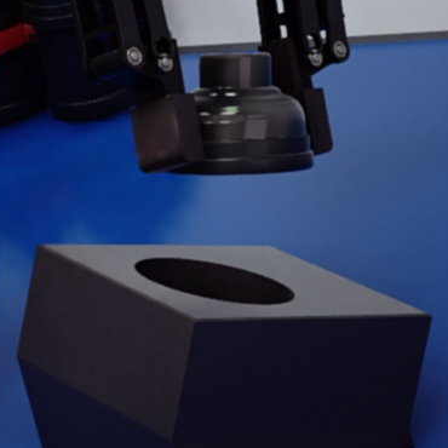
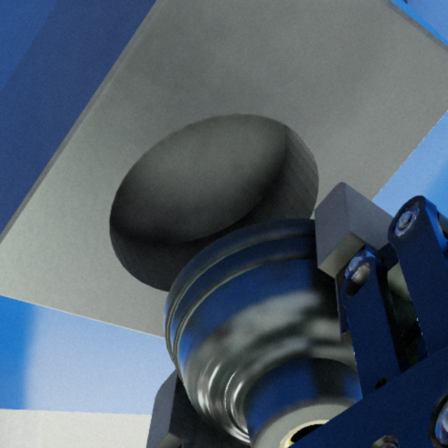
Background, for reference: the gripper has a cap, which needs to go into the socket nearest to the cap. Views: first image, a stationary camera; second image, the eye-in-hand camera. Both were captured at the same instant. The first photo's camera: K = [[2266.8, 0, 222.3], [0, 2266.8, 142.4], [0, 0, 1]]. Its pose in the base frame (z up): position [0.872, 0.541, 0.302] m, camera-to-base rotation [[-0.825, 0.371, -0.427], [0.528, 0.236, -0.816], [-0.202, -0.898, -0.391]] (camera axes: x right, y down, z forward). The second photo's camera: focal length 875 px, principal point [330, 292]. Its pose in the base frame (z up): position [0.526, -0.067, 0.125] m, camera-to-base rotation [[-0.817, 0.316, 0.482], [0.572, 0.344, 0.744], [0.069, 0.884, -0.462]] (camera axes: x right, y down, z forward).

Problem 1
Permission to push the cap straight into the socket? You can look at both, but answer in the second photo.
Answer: No. Tilt the cap's tail end 11 deg right and 8 deg away from the camera, pivoting on its leading end. Then slide it straight in.
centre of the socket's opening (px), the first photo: [214, 280]
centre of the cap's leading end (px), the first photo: [237, 169]
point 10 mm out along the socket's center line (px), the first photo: [221, 245]
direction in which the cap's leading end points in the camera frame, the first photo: [0.02, 1.00, 0.06]
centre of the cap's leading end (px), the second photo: [280, 309]
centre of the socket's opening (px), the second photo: [218, 210]
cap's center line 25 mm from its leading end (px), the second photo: [307, 414]
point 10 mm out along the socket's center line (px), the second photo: [236, 240]
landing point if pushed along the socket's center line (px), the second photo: [219, 207]
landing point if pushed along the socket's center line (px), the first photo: [216, 280]
